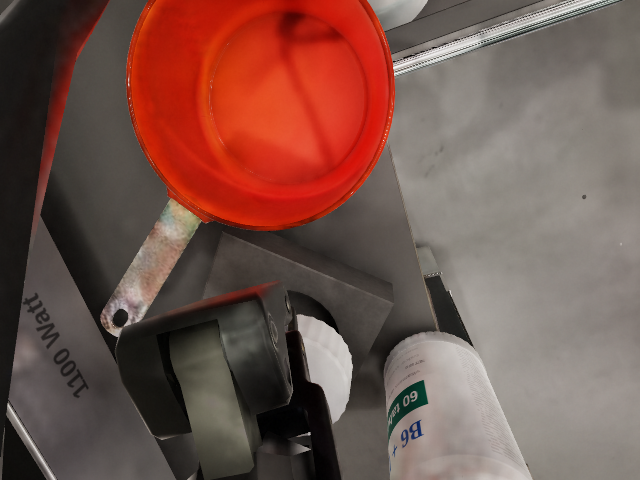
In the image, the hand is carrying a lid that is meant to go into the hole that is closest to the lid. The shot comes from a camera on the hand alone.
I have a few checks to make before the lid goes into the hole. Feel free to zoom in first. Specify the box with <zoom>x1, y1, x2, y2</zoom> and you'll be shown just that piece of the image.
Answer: <zoom>200, 200, 420, 420</zoom>
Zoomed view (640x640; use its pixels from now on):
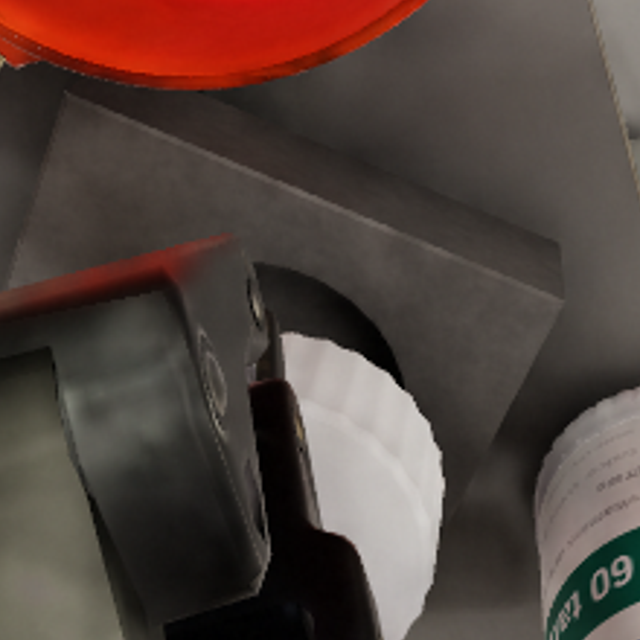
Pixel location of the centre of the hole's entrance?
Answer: [254, 400]
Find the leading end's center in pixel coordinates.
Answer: [285, 476]
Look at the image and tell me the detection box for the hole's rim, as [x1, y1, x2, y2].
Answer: [107, 261, 405, 528]
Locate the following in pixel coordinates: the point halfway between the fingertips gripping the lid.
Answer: [259, 486]
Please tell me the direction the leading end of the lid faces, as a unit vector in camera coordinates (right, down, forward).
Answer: [0.12, -0.26, 0.96]
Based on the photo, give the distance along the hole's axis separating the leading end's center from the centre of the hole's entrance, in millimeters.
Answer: 12.0 mm
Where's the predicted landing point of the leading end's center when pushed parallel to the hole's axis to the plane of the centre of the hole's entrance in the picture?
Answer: [298, 433]
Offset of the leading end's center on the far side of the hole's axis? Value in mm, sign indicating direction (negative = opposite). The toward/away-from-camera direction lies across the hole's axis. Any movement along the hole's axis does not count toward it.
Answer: 3.4
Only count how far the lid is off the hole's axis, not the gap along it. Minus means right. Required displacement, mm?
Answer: 9.0 mm
